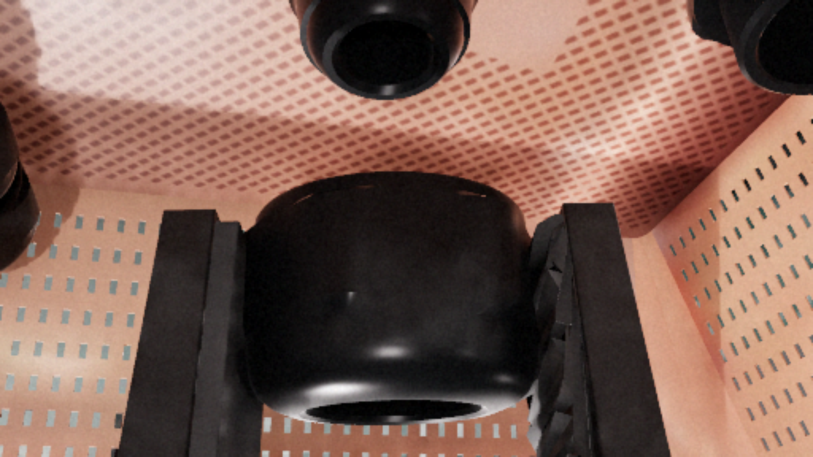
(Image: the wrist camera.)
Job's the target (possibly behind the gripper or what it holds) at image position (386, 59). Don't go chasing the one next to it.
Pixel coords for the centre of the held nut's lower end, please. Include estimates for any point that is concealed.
(390, 225)

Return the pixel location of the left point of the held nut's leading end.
(256, 228)

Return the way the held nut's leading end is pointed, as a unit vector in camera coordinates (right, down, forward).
[-0.03, -0.94, 0.35]

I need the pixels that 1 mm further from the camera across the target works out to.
4.3

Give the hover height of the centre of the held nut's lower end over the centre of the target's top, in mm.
28 mm

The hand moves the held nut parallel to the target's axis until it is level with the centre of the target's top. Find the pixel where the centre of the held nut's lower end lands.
(385, 74)

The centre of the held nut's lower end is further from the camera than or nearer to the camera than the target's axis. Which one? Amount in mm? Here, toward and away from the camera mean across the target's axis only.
further, 4 mm

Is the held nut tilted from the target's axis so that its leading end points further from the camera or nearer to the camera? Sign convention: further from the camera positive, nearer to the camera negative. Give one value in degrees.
-9

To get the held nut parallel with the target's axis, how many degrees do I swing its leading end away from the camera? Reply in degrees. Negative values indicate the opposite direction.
9

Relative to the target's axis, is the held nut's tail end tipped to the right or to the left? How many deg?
left, 1 deg

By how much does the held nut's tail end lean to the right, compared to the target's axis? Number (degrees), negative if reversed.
-1
